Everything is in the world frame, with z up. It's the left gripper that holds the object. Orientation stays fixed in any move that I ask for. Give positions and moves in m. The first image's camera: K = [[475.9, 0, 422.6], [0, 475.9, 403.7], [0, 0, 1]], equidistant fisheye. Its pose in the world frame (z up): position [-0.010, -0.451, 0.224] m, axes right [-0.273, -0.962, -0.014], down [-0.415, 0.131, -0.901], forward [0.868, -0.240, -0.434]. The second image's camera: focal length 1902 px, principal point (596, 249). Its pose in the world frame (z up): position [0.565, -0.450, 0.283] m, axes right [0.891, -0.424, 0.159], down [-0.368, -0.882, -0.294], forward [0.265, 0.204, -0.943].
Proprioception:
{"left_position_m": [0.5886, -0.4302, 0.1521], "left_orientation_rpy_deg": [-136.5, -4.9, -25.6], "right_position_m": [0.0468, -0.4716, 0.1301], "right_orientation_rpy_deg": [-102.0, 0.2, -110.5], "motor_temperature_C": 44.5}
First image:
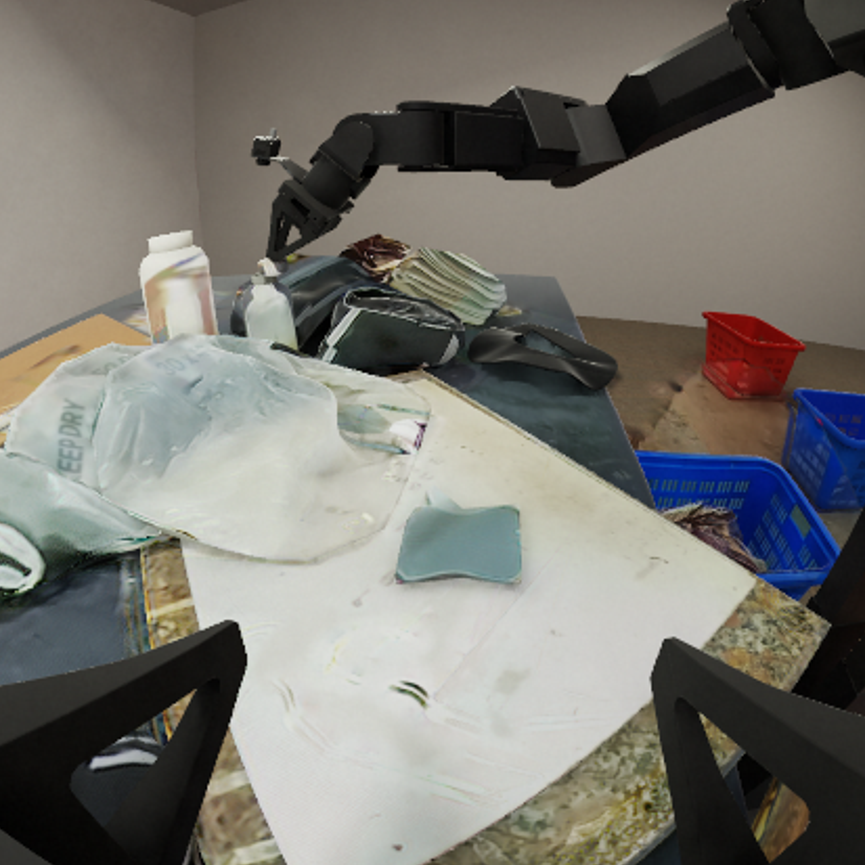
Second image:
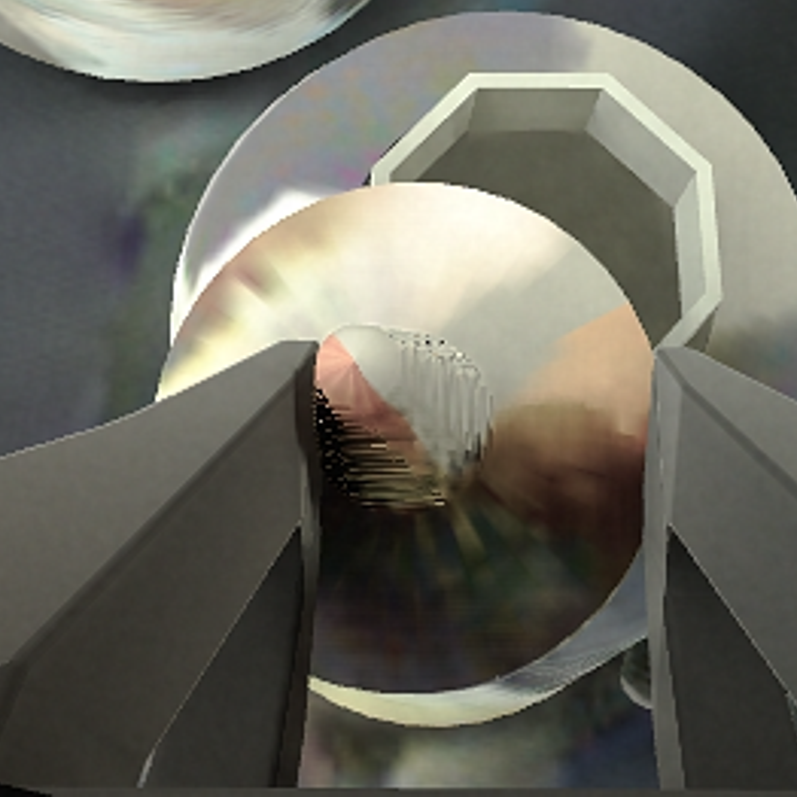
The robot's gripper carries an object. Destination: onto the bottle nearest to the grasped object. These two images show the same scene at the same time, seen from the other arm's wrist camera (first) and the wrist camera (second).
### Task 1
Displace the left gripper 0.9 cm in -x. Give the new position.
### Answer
[0.5796, -0.4302, 0.1521]

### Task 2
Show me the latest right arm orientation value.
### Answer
[-102.0, 0.2, -110.5]

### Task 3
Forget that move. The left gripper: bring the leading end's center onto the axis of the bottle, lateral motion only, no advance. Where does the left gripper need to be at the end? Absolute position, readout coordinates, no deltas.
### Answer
[0.6066, -0.4163, 0.1521]
